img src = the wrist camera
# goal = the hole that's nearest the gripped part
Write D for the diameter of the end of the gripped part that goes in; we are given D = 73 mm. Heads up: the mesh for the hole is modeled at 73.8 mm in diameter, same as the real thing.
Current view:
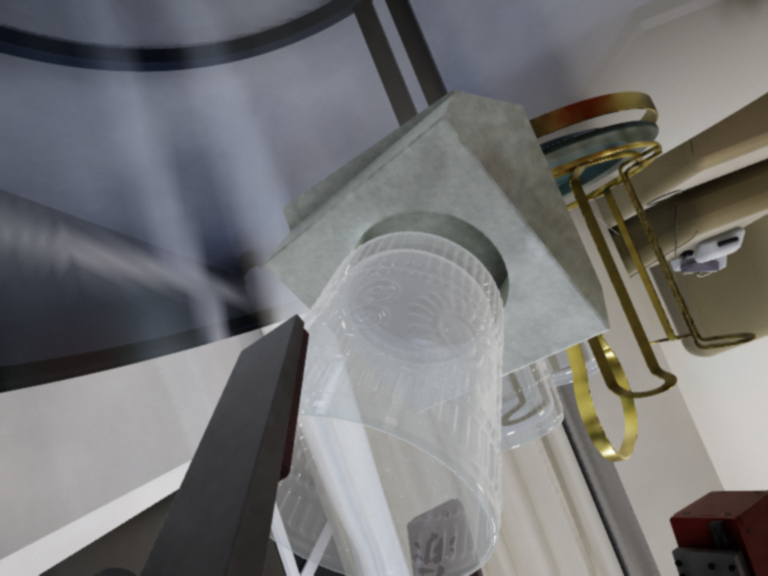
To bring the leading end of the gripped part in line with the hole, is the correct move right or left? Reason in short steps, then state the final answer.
Leading end at (417, 301), hole at (426, 284)
Gap along the axis ≈ 20.9 mm
Pushed straight in, it lands at (425, 275)
Its miss has a component of 2.8 px left
Scale that way ≈ 2.19 px/mm
Offset = 2.8 / 2.19 = 1.3 mm
Answer: Right
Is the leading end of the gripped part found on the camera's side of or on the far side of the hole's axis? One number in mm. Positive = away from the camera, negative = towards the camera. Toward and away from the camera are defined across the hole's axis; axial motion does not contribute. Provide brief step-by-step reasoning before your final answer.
Leading end at (417, 301), hole at (426, 284)
Gap along the axis ≈ 20.9 mm
Pushed straight in, it lands at (425, 275)
Its miss has a component of 8.2 px towards the camera
Scale that way ≈ 1.81 px/mm
Offset = 8.2 / 1.81 = 4.5 mm
Answer: -4.5
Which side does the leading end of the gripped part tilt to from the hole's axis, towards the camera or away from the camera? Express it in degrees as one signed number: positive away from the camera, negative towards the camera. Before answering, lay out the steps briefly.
If it were straight, the gripped part would be seen about 37° from end-on
It's seen about 38° from end-on
Its back end leans 38 - 37 = 1° away from the camera, so its leading end points towards the camera
Answer: -1
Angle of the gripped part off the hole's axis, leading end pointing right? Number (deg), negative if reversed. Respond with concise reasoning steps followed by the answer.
Leading end at (417, 301)
50 mm back along its center line: (389, 387)
If it were straight, that would be at (390, 385)
The difference has a component of 0.3 px left
At about 2.94 px/mm, that's 0.3 / 2.94 = 0.1 mm
Its back end leans asin(0.1 / 50) = 0° that way
Answer: 0
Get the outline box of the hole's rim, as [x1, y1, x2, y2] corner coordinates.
[349, 210, 508, 346]
